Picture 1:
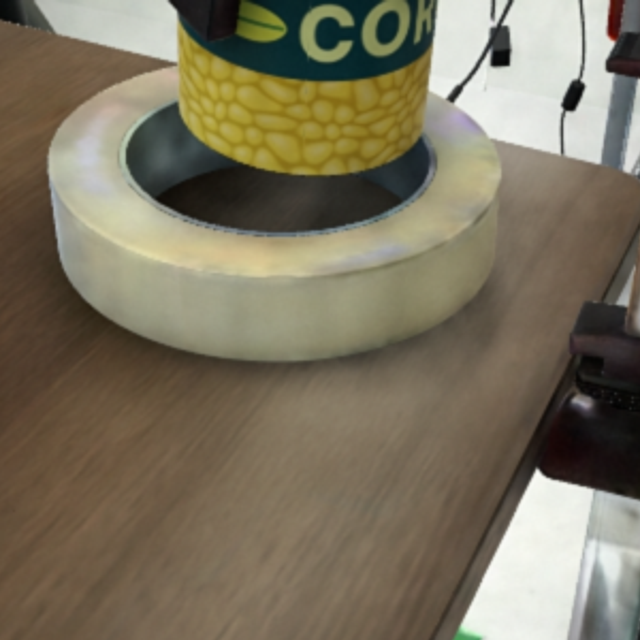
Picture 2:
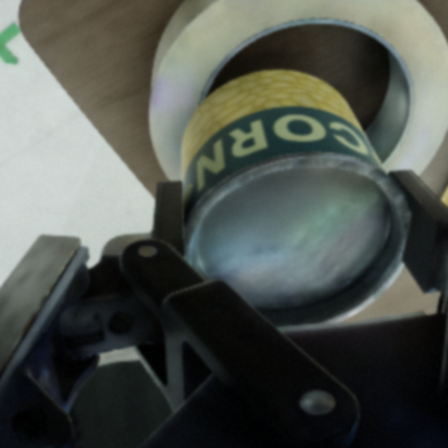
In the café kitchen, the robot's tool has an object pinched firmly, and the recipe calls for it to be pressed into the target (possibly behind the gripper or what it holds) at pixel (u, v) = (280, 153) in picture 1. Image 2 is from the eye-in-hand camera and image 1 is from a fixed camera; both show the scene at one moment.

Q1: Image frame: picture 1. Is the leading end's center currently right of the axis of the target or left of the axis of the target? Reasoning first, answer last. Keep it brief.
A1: Leading end at (303, 109), target at (280, 153)
Gap along the axis ≈ 4.8 mm
Pushed straight in, it lands at (303, 125)
Its miss has a component of 23.3 px right
Scale that way ≈ 3.91 px/mm
Offset = 23.3 / 3.91 = 6.0 mm
Answer: right

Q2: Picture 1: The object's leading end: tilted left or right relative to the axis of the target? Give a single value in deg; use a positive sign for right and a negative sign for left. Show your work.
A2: Leading end at (303, 109)
30 mm back along its center line: (308, 4)
If it were straight, that would be at (303, 0)
The difference has a component of 5.0 px right
At about 4.07 px/mm, that's 5.0 / 4.07 = 1.2 mm
Its back end leans asin(1.2 / 30) = 2° that way, so its leading end points left
Answer: -2

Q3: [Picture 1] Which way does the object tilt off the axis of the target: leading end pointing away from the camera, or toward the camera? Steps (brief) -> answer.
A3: If it were straight, the object would be seen about 63° from end-on
It's seen about 59° from end-on
Its back end leans 63 - 59 = 4° toward the camera, so its leading end points away from the camera
Answer: away

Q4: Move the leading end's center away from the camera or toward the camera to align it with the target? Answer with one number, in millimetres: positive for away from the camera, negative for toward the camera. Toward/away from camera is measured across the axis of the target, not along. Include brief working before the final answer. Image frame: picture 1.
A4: Picture 1: leading end at (303, 109), target at (280, 153)
Picture 2: leading end at (271, 151), target at (308, 121)
Let g be the gap along the axis, d the offset away from picture 1's camera, and s the offset to the right in picture 1
s ≈ 6.0 mm
In picture 1 it looks 11.5 mm out along the axis: 0.88 g + 0.48 d = 11.5
In picture 2 it looks -15.9 mm across the axis (right is positive): -0.82 d - 0.57 s = -15.9
Solving: g = 4.8 mm, d = 15.2 mm
Answer: -15.2
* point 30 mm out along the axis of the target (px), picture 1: (279, 43)
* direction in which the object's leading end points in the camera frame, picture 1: [-0.16, 0.74, 0.65]
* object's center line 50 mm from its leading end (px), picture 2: (295, 243)
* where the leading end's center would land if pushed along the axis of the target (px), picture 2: (269, 143)
